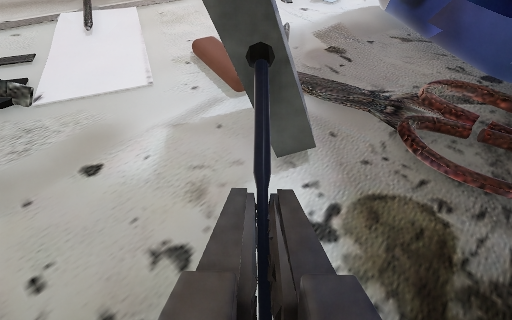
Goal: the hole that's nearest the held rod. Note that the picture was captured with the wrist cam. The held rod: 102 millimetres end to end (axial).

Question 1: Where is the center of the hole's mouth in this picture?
[260, 56]
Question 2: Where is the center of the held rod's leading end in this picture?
[261, 64]
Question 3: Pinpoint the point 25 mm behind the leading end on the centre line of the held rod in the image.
[262, 115]
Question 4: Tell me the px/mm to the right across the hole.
2.6
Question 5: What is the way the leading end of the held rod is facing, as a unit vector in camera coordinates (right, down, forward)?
[0.00, -0.85, 0.52]
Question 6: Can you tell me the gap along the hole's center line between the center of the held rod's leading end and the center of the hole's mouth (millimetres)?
5.5
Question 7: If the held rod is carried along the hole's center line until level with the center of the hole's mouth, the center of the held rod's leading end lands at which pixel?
[261, 58]
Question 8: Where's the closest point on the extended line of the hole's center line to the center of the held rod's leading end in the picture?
[260, 63]
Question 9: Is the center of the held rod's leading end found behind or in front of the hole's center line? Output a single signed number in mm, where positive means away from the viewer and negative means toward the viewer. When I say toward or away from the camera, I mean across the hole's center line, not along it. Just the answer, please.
0.5
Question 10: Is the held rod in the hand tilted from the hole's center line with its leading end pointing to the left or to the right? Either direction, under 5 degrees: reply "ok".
ok
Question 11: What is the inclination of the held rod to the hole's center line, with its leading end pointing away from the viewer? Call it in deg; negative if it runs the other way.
-13.1
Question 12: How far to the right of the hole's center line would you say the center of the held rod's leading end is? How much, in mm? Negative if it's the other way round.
0.3
